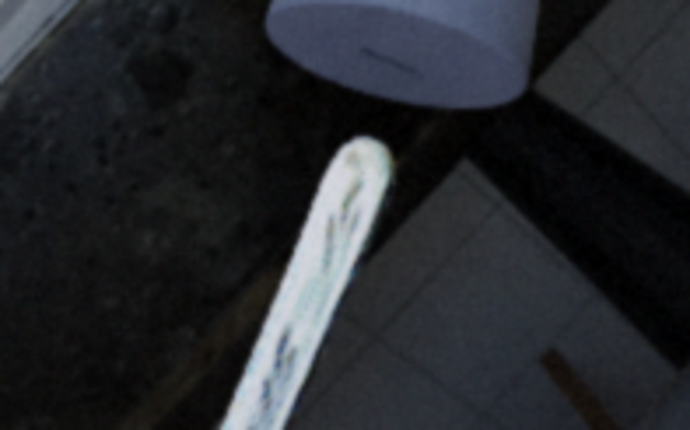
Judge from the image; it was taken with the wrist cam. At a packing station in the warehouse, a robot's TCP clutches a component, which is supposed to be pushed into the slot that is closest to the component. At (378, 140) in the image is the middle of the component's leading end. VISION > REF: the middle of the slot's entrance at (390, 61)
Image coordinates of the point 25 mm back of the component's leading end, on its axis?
(337, 235)
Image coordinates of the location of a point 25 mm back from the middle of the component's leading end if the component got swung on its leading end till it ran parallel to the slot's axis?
(355, 243)
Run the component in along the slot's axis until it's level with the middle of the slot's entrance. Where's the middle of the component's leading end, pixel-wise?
(396, 63)
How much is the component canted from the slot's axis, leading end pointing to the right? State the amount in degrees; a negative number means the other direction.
11
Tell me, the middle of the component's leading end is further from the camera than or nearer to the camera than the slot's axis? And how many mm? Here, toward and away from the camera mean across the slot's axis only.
Hard to tell from this view: probably between 7.0 mm nearer and 6.0 mm further. I'd look again from closer, or from another side.
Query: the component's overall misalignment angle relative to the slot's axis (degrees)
11
